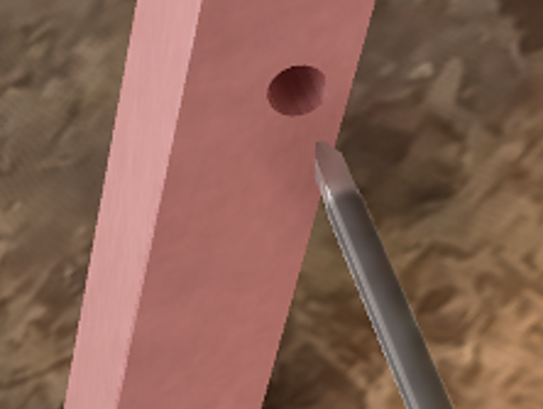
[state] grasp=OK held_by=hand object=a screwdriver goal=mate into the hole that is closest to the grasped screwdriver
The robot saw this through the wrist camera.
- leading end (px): [318, 143]
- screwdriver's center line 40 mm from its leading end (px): [401, 340]
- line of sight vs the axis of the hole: 39°
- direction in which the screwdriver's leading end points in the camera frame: [-0.38, -0.71, 0.60]

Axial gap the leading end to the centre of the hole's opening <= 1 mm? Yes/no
no
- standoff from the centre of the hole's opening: 8.5 mm

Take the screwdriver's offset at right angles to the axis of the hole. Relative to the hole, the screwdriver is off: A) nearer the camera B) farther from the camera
B

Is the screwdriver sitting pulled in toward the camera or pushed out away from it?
Pushed out away from the camera, 3.2 mm.

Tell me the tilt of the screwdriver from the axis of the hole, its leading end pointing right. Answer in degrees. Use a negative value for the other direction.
1
